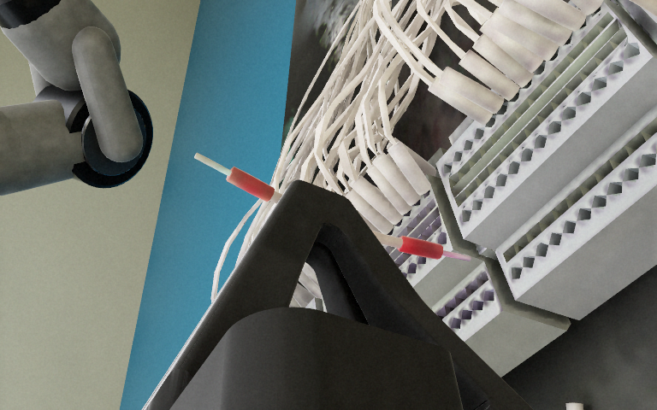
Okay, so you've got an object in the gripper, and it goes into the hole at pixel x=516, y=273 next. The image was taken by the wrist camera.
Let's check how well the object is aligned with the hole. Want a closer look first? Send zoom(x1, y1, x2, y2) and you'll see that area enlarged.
zoom(407, 150, 657, 400)
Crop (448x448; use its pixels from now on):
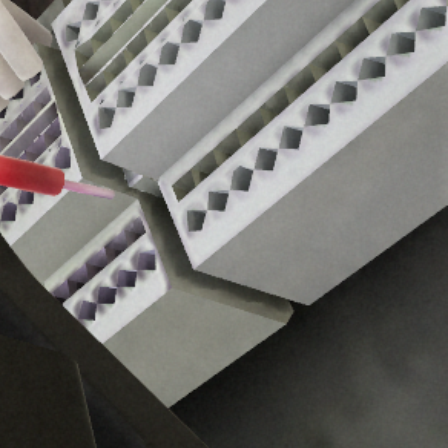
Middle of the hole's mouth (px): [195, 220]
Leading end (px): [112, 195]
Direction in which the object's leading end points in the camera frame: [0.88, 0.33, 0.35]
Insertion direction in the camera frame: [0.85, 0.29, 0.44]
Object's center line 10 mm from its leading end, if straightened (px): [57, 176]
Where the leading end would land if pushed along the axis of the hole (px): [224, 234]

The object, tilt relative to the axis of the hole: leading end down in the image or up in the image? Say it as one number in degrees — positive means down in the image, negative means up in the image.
1

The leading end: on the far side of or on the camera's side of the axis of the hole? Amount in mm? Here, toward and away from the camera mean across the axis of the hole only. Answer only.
6.6 mm to the camera's side

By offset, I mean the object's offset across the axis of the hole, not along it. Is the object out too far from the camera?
No

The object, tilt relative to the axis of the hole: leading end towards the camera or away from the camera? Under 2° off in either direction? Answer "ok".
Towards

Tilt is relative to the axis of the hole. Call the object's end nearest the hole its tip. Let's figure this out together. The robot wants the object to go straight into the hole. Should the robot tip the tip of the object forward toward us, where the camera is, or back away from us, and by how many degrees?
Back away from us, 5 degrees.

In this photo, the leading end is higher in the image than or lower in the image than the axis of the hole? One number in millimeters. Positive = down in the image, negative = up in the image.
0.5

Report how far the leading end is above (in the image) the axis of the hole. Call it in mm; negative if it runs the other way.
-0.5
